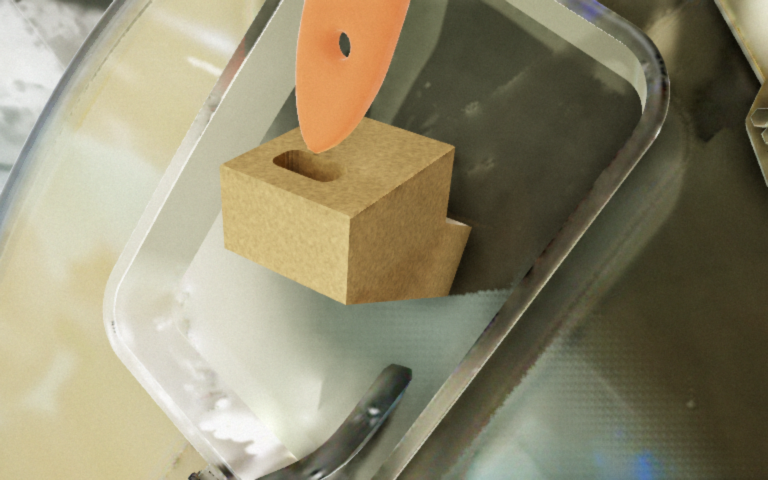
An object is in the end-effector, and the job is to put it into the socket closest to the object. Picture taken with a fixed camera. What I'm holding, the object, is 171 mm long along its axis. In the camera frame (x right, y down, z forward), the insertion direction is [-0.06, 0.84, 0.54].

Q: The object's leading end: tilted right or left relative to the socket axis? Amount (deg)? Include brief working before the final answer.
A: Leading end at (317, 149)
30 mm back along its center line: (349, 26)
If it were straight, that would be at (320, 23)
The difference has a component of 29.1 px right
At about 4.65 px/mm, that's 29.1 / 4.65 = 6.3 mm
Its tail end leans asin(6.3 / 30) = 12° that way, so its leading end points left
Answer: Left, 12 deg
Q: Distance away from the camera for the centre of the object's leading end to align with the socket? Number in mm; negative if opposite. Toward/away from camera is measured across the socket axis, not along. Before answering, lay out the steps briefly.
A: Leading end at (317, 149), socket at (309, 165)
Gap along the axis ≈ 2.6 mm
Pushed straight in, it lands at (317, 159)
Its miss has a component of 5.8 px farther from the camera
Scale that way ≈ 1.91 px/mm
Offset = 5.8 / 1.91 = 3.0 mm
Answer: -3.0
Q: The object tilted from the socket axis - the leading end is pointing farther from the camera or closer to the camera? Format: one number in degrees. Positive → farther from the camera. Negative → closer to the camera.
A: -1
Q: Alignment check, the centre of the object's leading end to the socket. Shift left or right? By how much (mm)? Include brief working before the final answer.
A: Leading end at (317, 149), socket at (309, 165)
Gap along the axis ≈ 2.6 mm
Pushed straight in, it lands at (317, 159)
Its miss has a component of 7.8 px right
Scale that way ≈ 4.24 px/mm
Offset = 7.8 / 4.24 = 1.8 mm
Answer: Left, 1.8 mm
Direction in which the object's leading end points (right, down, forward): [-0.27, 0.83, 0.49]
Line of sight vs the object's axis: 66 deg
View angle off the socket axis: 63 deg
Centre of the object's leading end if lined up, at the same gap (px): (309, 155)
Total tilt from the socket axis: 12 deg
